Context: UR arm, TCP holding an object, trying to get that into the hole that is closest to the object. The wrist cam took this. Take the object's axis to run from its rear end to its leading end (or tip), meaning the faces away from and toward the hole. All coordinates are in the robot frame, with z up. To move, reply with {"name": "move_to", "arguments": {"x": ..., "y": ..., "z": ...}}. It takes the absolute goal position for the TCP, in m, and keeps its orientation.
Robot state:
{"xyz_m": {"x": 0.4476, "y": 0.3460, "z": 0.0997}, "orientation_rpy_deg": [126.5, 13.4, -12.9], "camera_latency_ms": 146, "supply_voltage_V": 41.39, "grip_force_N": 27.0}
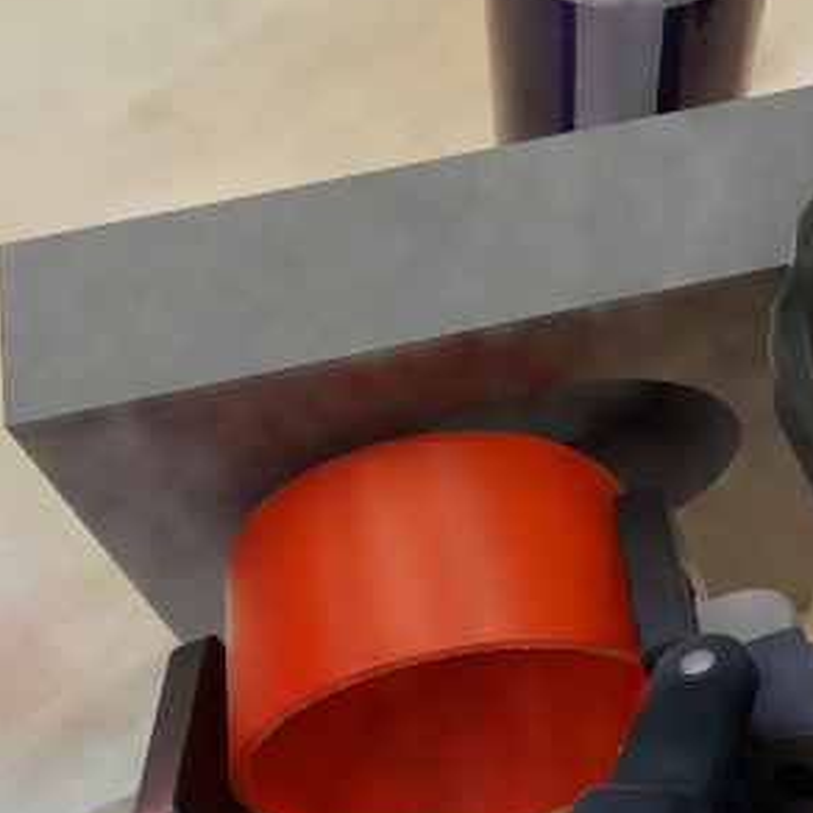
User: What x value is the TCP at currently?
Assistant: 0.4476 m
